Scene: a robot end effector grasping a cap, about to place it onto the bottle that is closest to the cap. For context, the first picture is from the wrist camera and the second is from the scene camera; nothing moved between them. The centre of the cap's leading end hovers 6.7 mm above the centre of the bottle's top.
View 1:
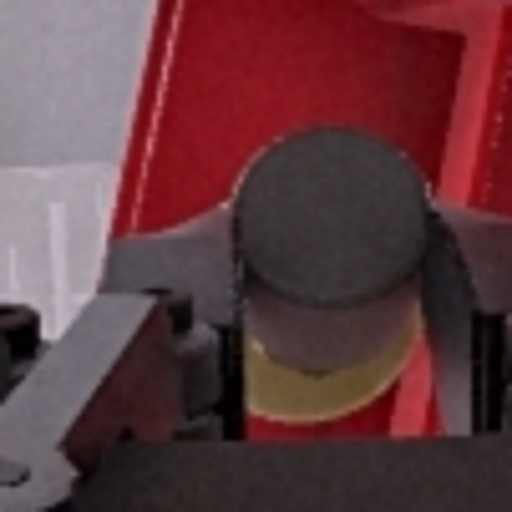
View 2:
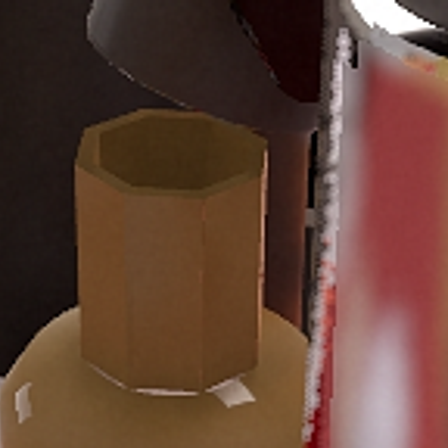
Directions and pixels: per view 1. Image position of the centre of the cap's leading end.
(326, 286)
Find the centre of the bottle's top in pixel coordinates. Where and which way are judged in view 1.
(316, 308)
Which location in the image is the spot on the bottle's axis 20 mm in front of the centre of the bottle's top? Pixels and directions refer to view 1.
(330, 314)
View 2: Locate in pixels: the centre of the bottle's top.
(171, 151)
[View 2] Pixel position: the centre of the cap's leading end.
(204, 81)
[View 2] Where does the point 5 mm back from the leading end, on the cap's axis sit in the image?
(224, 27)
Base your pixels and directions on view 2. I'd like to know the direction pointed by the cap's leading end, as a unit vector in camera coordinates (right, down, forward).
[-0.38, 0.82, 0.43]
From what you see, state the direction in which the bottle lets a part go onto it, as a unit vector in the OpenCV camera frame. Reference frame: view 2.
[-0.06, 0.78, 0.62]
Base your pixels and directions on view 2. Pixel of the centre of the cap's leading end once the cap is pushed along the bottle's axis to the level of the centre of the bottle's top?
(203, 151)
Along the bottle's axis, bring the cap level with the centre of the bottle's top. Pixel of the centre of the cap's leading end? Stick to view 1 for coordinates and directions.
(321, 285)
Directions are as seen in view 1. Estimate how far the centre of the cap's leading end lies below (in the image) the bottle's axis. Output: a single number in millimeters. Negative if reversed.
-2.8
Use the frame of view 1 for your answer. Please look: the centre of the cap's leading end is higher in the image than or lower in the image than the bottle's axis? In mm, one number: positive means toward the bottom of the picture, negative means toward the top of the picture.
-2.8
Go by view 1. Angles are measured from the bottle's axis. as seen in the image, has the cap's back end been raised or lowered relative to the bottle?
it's been raised.
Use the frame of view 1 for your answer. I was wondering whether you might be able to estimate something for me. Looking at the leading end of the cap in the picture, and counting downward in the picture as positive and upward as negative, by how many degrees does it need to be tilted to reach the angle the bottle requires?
-22°
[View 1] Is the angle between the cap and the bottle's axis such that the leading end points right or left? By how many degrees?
2° right
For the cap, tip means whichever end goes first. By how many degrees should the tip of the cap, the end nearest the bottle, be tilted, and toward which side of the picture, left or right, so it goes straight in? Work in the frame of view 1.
2° to the left
